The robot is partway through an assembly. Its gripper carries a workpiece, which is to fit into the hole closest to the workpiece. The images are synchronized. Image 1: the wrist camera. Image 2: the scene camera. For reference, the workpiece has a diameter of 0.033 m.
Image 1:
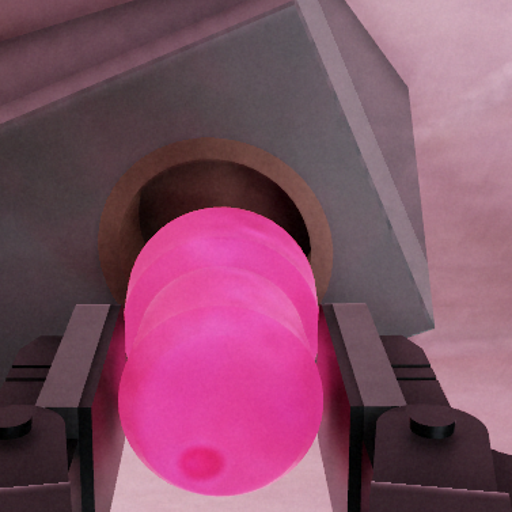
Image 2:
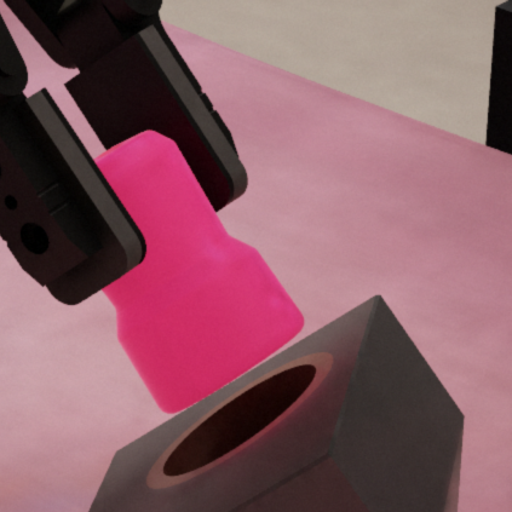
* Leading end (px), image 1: (221, 293)
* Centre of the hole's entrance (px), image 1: (213, 251)
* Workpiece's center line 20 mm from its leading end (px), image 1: (221, 336)
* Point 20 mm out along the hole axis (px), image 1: (196, 297)
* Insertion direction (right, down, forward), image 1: [0.14, -0.31, 0.94]
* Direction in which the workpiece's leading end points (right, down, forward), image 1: [0.00, -0.24, 0.97]
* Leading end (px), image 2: (237, 371)
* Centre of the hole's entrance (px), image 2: (239, 419)
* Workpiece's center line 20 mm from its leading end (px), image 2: (180, 285)
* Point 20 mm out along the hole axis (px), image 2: (180, 337)
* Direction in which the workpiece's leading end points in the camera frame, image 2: [0.55, 0.84, 0.01]
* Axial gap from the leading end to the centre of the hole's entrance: 0.82 cm
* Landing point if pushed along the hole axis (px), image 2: (261, 405)
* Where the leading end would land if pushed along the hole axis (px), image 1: (228, 275)

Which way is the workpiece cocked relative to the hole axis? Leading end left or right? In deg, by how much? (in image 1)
6° left

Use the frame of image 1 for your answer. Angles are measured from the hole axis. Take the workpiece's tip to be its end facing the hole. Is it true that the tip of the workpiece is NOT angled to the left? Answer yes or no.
no

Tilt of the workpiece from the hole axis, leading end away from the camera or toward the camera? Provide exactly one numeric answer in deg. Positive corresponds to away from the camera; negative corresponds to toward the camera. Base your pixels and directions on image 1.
+7

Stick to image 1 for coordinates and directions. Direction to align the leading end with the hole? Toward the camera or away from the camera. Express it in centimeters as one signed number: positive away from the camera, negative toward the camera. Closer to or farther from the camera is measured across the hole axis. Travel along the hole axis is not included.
-0.34

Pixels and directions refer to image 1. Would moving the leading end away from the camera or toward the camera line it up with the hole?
Toward
